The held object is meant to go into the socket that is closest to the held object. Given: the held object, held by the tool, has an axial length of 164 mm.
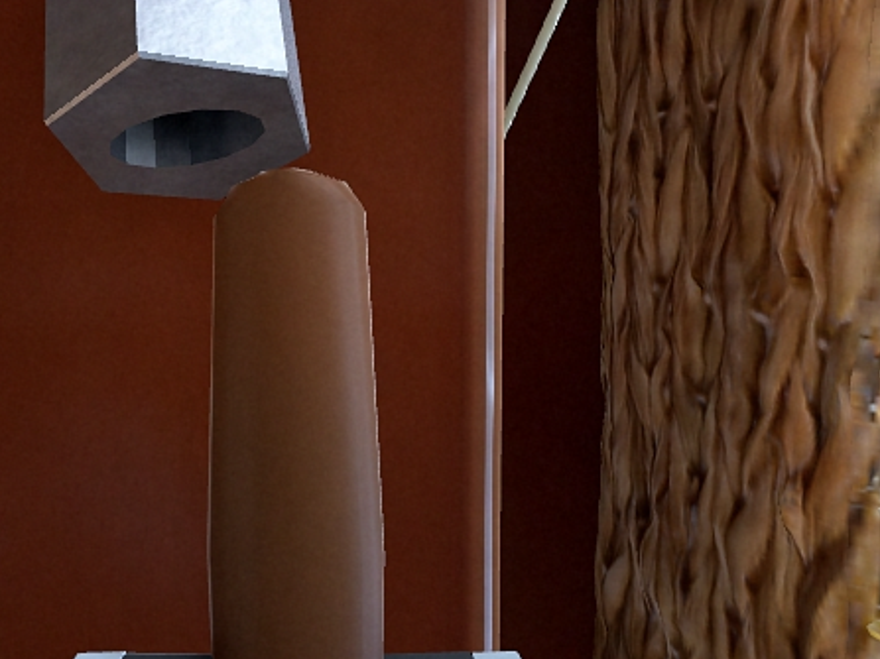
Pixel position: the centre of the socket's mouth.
[185, 140]
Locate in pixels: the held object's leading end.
[287, 180]
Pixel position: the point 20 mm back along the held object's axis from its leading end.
[290, 363]
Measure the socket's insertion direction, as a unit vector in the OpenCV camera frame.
[-0.11, -0.92, 0.38]
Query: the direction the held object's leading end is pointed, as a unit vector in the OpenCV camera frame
[-0.02, -0.99, 0.12]
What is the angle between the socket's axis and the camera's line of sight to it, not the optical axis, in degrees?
57
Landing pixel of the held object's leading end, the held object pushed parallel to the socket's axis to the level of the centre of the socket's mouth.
[278, 107]
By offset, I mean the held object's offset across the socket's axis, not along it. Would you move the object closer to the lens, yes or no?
No
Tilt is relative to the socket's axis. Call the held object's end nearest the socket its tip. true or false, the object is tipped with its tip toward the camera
true
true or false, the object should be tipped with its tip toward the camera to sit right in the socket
false
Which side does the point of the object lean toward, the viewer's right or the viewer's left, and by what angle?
The viewer's right, 5°
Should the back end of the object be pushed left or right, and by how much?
Right, 5°
